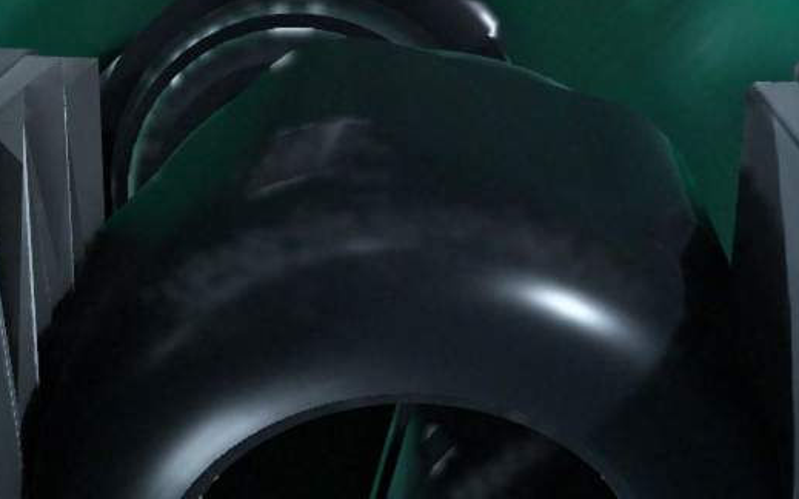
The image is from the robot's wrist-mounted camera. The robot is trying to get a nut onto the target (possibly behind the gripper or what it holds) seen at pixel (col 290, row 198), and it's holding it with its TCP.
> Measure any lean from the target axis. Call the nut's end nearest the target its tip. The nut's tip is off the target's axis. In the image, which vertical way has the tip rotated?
Up
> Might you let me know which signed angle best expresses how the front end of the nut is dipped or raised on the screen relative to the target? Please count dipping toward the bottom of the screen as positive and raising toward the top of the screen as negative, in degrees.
-21.0°
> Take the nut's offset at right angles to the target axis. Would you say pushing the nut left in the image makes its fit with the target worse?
No
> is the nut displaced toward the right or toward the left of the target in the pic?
toward the right
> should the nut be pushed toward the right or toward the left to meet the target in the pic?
toward the left
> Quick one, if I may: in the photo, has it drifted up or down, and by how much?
Down, 7.0 mm
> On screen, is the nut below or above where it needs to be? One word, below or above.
below
